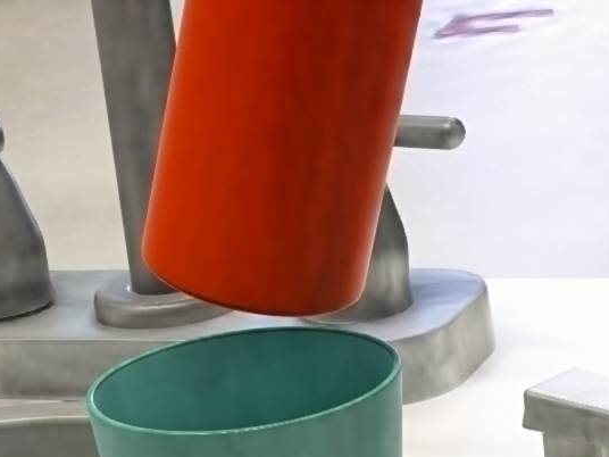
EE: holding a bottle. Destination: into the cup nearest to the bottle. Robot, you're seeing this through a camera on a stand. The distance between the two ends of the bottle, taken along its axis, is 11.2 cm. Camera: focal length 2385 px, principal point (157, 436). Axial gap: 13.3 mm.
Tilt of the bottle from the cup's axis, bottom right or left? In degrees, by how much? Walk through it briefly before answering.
Bottom at (251, 273)
30 mm back along its center line: (286, 88)
If it were straight, that would be at (226, 83)
The difference has a component of 58.6 px right
At about 6.67 px/mm, that's 58.6 / 6.67 = 8.8 mm
Its back end leans asin(8.8 / 30) = 17° that way, so its bottom points left
=> Left, 17°

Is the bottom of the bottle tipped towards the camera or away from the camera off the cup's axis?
Away

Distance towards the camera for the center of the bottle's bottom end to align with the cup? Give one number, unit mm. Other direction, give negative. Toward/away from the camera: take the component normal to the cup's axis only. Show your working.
Bottom at (251, 273), cup at (242, 377)
Gap along the axis ≈ 13.3 mm
Pushed straight in, it lands at (262, 354)
Its miss has a component of 19.7 px away from the camera
Scale that way ≈ 2.0 px/mm
Offset = 19.7 / 2.0 = 9.8 mm
=> 9.8

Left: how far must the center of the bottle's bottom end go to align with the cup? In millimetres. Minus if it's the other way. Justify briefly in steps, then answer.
Bottom at (251, 273), cup at (242, 377)
Gap along the axis ≈ 13.3 mm
Pushed straight in, it lands at (262, 354)
Its miss has a component of 22.4 px right
Scale that way ≈ 6.47 px/mm
Offset = 22.4 / 6.47 = 3.5 mm
=> 3.5

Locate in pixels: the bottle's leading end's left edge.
(139, 257)

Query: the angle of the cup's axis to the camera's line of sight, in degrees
72°

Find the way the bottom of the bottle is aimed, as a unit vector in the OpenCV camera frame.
[-0.16, 0.89, 0.43]
